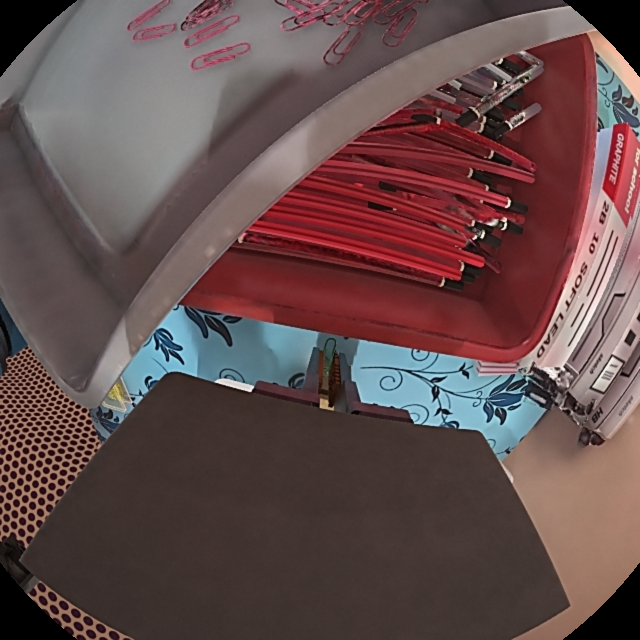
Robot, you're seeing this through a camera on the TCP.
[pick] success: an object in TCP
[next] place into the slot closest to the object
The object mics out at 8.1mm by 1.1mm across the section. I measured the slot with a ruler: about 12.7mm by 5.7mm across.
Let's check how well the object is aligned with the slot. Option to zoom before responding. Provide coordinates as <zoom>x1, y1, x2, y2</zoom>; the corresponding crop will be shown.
<zoom>250, 330, 350, 430</zoom>
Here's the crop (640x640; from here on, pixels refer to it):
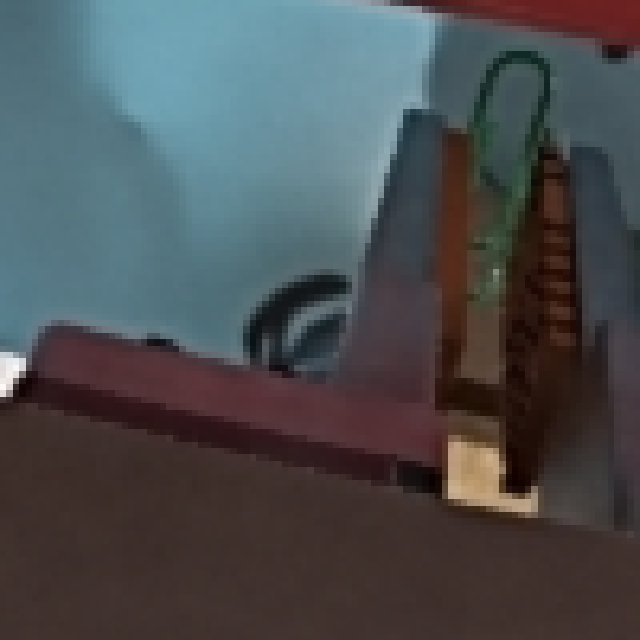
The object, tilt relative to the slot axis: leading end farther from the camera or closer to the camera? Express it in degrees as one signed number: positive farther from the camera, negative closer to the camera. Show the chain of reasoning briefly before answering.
If it were straight, the object would be seen about 53° from end-on
It's seen about 59° from end-on
Its rear end leans 59 - 53 = 6° farther from the camera, so its leading end points closer to the camera
=> -6
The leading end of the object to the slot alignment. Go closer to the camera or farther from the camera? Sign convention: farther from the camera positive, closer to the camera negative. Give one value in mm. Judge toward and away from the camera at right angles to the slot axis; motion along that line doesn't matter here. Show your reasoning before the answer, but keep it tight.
Leading end at x=454, y=303, slot at x=475, y=397
Gap along the axis ≈ 17.1 mm
Pushed straight in, it lands at x=412, y=421
Its miss has a component of 44.1 px closer to the camera
Scale that way ≈ 5.78 px/mm
Offset = 44.1 / 5.78 = 7.6 mm
=> 7.6
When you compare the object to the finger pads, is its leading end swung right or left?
Left
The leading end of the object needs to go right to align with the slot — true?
Yes
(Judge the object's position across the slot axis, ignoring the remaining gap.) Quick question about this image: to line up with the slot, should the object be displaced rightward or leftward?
It should be displaced rightward.
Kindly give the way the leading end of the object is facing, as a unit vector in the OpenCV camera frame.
[-0.27, 0.90, 0.34]
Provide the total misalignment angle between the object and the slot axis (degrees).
6
